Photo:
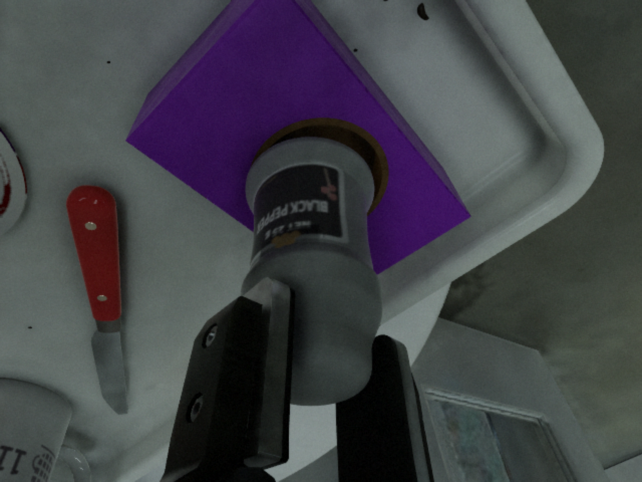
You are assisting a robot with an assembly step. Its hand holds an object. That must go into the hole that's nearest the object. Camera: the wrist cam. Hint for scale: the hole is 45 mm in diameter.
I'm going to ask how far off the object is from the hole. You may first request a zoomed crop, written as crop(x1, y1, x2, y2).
crop(160, 40, 540, 420)
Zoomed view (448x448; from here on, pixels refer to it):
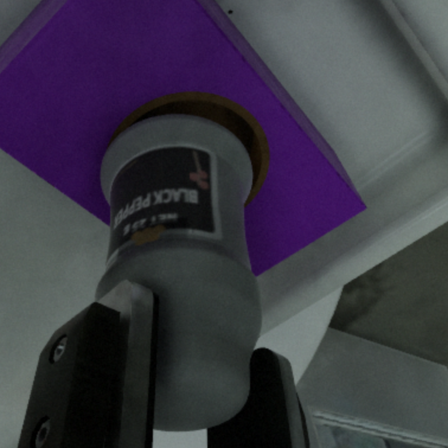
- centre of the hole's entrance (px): (188, 168)
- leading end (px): (176, 176)
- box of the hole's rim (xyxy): [112, 100, 261, 225]
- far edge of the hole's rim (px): (196, 224)
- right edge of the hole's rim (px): (261, 157)
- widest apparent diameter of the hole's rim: 149 px
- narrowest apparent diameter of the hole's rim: 124 px
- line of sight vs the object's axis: 40.4°
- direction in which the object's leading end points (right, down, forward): [-0.03, -0.74, 0.68]
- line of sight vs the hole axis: 35.1°
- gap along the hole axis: 4 mm
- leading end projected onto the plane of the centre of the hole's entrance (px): (175, 168)
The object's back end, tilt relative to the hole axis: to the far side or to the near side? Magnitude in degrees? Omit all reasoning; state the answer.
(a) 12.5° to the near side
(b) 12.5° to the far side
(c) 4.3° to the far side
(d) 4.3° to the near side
c
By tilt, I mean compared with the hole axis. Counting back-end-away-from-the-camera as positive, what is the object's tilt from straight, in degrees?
4.3 degrees
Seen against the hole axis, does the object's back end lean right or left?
left
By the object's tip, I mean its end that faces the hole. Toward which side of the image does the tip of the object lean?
Right
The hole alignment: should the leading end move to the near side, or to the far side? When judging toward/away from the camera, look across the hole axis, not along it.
far side
